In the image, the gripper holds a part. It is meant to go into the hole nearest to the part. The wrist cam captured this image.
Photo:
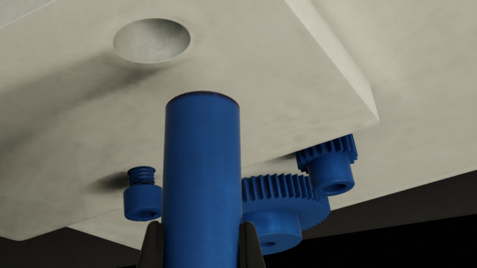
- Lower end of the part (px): [202, 107]
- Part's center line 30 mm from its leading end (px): [201, 245]
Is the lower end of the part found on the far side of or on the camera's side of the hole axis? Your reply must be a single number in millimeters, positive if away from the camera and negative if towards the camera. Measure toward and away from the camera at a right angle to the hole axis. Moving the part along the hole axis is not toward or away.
+0.3
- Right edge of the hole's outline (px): [190, 38]
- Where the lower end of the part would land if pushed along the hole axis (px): [193, 38]
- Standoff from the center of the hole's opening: 17.9 mm
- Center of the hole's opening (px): [151, 42]
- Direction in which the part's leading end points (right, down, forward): [0.00, -0.89, 0.46]
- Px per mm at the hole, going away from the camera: 2.6
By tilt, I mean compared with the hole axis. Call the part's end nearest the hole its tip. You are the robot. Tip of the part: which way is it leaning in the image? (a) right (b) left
a
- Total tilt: 7 deg
